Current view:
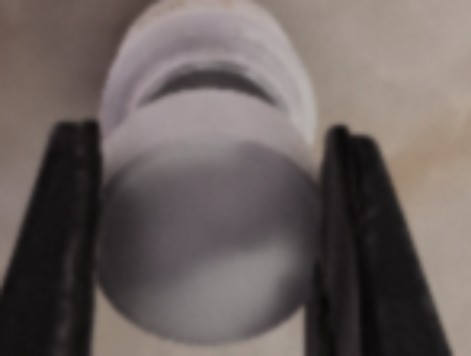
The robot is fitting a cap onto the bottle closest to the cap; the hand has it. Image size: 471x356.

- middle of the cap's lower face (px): (207, 192)
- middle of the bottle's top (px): (210, 145)
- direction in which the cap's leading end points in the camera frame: [-0.05, -0.37, 0.93]
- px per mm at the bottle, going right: 7.1
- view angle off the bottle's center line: 13.6 deg

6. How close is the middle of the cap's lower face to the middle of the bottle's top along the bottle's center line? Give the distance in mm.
Unclear from nearly end-on: roughly 6 to 23 mm. A look from the side would help.
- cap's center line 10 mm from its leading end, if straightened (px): (208, 216)
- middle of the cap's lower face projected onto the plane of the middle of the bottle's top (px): (205, 157)

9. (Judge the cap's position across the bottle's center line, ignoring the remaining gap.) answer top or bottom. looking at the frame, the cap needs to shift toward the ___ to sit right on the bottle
top

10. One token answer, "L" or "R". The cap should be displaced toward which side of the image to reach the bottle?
R

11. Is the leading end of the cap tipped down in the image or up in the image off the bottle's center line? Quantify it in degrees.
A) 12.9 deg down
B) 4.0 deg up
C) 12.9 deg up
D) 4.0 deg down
C

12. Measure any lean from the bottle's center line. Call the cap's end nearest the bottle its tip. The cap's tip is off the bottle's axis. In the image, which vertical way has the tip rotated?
Up
